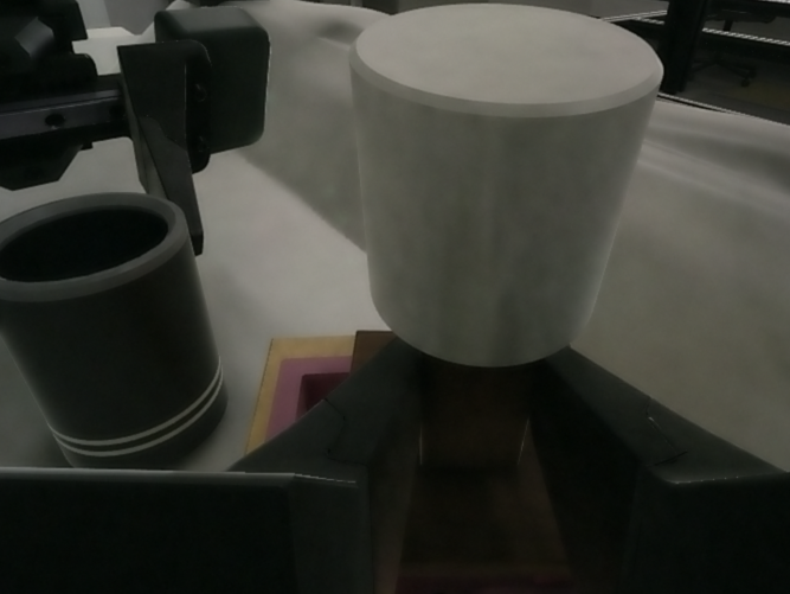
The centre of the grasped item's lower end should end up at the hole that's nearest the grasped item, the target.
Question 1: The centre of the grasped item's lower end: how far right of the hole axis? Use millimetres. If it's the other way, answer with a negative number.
12

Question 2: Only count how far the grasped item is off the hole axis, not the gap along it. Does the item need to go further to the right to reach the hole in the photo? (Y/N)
N

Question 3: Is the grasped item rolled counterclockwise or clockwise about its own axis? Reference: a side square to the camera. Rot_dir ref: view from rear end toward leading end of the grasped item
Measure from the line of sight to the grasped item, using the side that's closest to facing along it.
Counterclockwise

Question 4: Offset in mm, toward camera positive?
-2 mm

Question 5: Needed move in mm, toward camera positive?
2 mm

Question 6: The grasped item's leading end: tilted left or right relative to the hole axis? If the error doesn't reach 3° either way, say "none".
none

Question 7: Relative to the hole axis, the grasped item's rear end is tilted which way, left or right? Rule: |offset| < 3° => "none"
none

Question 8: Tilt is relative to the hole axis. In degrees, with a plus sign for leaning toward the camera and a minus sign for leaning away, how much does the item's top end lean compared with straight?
+7°

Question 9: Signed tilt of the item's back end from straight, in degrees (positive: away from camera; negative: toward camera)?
-7°
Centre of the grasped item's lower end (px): (465, 442)
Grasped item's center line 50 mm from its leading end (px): (479, 297)
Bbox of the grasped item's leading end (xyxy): [323, 346, 619, 578]
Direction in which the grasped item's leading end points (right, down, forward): [-0.02, 0.77, 0.64]
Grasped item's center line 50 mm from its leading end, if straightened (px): (484, 276)
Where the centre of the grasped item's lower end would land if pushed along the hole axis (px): (463, 456)
